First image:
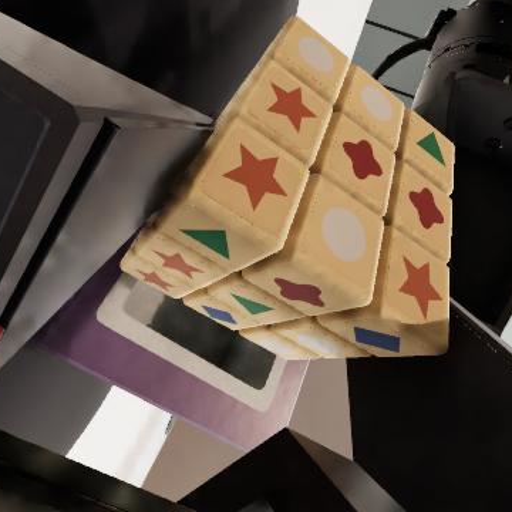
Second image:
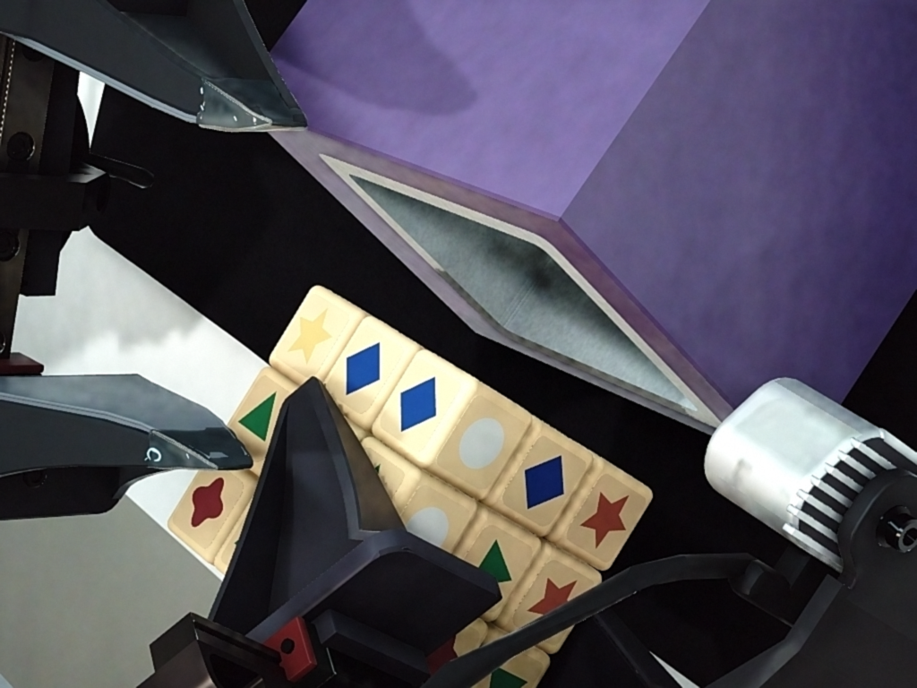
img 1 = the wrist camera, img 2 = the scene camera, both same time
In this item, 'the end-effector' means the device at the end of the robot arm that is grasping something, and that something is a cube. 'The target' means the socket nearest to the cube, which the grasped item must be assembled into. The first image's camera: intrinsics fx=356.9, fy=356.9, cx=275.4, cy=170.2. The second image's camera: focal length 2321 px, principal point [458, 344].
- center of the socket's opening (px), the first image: [237, 273]
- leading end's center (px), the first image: [244, 234]
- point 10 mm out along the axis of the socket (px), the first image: [251, 272]
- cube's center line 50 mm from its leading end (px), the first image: [338, 174]
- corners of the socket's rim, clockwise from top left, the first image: [215, 165], [317, 249], [262, 394], [117, 309]
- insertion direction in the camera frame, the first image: [-0.58, 0.27, 0.77]
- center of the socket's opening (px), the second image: [522, 292]
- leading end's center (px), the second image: [485, 384]
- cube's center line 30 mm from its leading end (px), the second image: [406, 513]
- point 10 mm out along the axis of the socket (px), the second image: [493, 333]
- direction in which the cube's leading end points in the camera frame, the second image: [0.52, -0.85, 0.01]
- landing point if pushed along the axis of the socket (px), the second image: [532, 315]
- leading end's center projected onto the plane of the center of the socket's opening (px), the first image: [221, 240]

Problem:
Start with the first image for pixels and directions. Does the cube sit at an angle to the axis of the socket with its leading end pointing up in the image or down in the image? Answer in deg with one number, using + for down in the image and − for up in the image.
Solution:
9

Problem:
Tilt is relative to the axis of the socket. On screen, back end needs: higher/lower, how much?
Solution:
Lower, 9°

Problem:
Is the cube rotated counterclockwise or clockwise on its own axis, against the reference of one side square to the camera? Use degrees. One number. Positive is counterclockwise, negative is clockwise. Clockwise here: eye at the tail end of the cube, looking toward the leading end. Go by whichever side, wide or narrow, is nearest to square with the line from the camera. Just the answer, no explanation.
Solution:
29

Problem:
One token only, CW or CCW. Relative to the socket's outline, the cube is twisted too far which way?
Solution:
CCW

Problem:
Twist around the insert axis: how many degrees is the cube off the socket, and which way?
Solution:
2°, counterclockwise

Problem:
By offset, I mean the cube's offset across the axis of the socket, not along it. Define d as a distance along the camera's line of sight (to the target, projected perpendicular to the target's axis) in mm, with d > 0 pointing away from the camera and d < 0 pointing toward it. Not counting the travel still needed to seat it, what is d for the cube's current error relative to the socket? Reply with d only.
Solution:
-5

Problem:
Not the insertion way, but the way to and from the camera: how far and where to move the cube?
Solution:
5 mm farther from the camera

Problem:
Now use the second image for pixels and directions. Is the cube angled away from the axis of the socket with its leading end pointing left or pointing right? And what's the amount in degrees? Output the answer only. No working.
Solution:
left, 3°

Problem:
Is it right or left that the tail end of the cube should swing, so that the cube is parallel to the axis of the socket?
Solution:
left

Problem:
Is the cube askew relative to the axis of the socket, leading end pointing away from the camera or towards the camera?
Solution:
towards

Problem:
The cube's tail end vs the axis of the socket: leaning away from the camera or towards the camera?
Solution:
away
